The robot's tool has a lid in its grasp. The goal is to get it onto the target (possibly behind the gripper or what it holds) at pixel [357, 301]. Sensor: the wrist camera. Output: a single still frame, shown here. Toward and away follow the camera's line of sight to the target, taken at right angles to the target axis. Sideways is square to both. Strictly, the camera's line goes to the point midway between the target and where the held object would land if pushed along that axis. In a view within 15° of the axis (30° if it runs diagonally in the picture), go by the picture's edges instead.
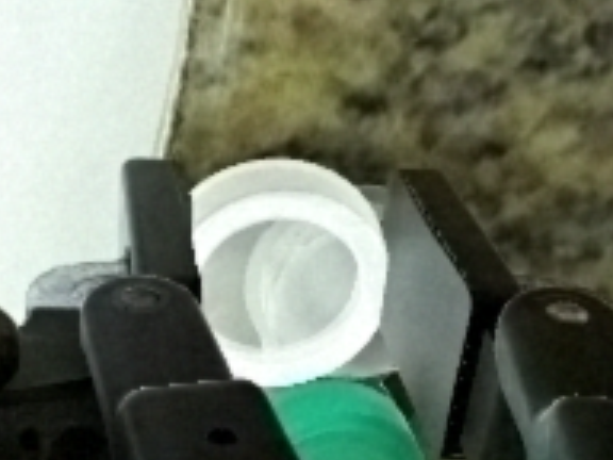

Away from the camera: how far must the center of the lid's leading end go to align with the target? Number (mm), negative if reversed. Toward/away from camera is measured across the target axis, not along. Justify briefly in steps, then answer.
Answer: Leading end at (268, 263), target at (357, 301)
Gap along the axis ≈ 7.5 mm
Pushed straight on, it lands at (260, 239)
Its miss has a component of 92.0 px toward the camera
Scale that way ≈ 6.02 px/mm
Offset = 92.0 / 6.02 = 15.3 mm
Answer: +15.3

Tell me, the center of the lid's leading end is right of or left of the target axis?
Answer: left

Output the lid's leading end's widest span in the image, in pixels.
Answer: 231 px

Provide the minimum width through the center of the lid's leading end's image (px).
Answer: 200 px

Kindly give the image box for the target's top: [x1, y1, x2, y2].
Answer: [265, 218, 450, 380]

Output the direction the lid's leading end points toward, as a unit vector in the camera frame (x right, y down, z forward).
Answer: [0.02, -0.43, 0.90]

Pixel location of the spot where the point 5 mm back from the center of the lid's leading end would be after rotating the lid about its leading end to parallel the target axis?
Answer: (273, 279)
